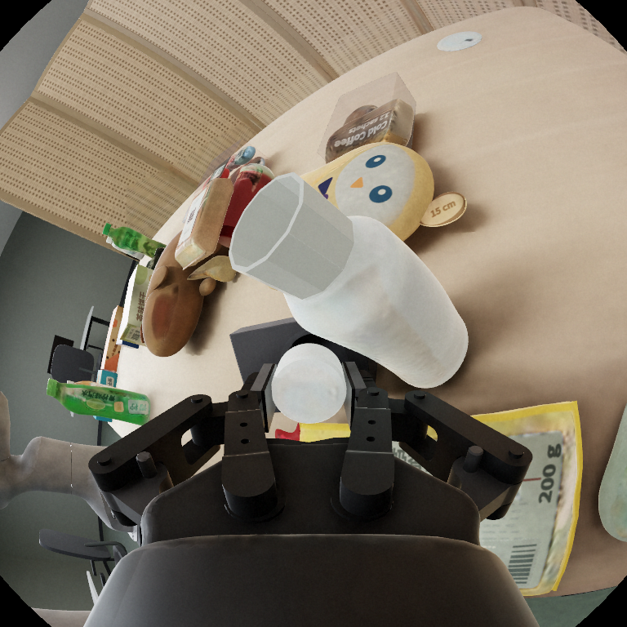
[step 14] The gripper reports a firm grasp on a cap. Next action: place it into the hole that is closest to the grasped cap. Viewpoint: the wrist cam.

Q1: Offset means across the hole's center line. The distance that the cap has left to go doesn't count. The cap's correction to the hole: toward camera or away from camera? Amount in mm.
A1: Toward camera, 2.6 mm.

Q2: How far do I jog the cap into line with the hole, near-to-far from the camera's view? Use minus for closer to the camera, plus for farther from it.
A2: -2.6 mm

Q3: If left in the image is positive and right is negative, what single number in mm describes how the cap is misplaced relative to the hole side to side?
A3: +1.9 mm

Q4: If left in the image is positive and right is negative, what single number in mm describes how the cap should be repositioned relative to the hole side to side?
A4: -1.9 mm

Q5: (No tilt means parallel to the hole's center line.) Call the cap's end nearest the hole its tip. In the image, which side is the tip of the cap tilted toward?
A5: Left
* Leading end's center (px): [309, 374]
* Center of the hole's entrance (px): [316, 364]
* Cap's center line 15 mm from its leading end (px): [309, 384]
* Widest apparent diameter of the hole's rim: 63 px
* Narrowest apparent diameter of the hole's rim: 59 px
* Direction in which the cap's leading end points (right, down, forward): [0.02, -0.17, 0.99]
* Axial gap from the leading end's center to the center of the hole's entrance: 11.5 mm
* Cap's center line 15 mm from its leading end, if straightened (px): [306, 384]
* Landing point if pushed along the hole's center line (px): [312, 367]
